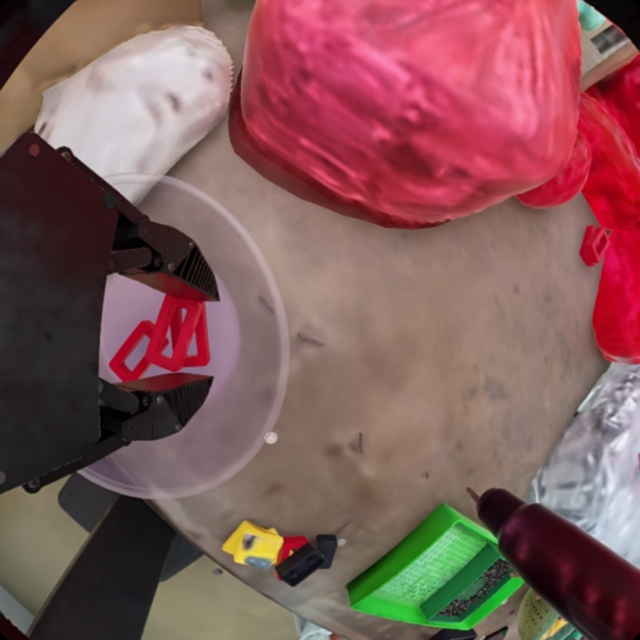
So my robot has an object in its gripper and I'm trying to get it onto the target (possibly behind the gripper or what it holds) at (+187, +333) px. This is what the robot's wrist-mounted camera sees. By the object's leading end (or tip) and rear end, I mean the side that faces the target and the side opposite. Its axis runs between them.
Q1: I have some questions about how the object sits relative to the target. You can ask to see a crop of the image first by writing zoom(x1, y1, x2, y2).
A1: zoom(110, 270, 260, 420)
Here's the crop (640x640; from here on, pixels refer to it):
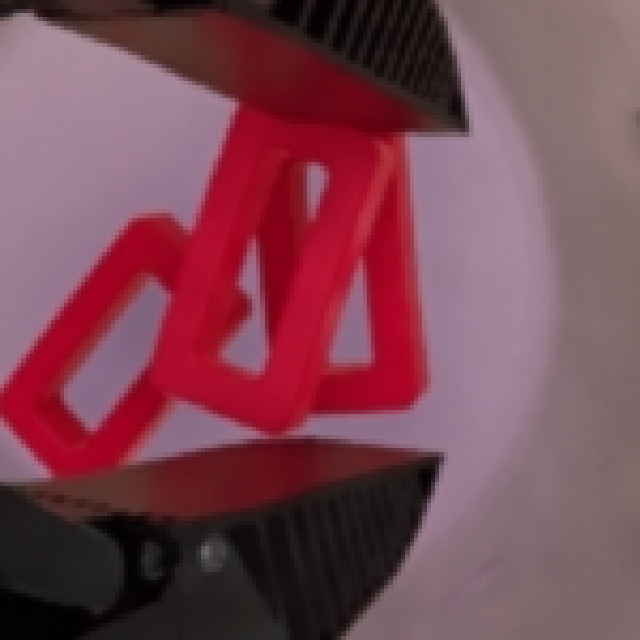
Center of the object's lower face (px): [280, 267]
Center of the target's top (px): [328, 268]
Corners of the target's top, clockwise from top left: [243, 124], [391, 110], [420, 412], [274, 420]
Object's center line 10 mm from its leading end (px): [260, 264]
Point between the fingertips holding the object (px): [384, 289]
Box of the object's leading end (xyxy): [168, 99, 401, 437]
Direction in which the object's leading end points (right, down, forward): [-0.17, 0.08, 0.98]
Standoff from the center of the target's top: 3.6 mm
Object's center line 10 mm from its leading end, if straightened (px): [259, 274]
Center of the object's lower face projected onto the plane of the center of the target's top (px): [287, 264]
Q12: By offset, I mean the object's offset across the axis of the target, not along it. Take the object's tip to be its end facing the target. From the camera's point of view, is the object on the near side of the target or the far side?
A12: The far side.
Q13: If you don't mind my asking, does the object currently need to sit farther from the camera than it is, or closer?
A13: closer
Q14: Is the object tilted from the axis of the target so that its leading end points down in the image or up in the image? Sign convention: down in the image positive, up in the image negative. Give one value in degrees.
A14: 8
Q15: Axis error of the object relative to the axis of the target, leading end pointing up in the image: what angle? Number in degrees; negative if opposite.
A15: -8
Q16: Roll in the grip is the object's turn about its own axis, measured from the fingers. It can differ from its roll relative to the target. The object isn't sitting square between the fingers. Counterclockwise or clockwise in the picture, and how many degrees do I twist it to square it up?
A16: Counterclockwise, 15°
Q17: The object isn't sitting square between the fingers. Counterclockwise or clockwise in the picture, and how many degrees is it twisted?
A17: Clockwise, 15°
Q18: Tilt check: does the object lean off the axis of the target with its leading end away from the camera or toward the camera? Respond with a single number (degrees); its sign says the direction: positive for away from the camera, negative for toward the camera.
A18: 4
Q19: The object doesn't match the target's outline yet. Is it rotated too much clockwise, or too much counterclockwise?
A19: It's rotated too much clockwise.
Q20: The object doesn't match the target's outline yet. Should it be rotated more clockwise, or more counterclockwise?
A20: It should be rotated more counterclockwise.
